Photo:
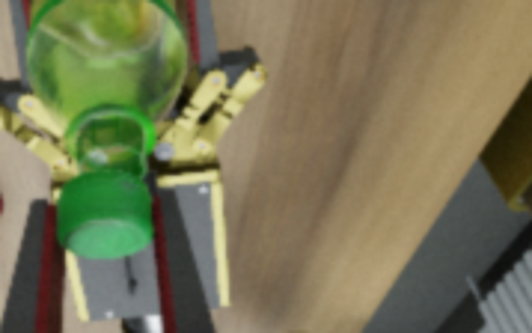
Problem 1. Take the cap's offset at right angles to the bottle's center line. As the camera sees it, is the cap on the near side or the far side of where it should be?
the near side

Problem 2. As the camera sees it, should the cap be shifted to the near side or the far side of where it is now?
the far side

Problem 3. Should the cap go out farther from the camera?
Yes

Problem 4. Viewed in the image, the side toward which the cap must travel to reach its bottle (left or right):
Right

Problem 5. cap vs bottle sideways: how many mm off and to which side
3 mm, left

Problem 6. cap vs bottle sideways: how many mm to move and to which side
3 mm, right

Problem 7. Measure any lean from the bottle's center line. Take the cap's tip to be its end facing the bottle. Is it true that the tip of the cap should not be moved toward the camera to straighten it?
Yes
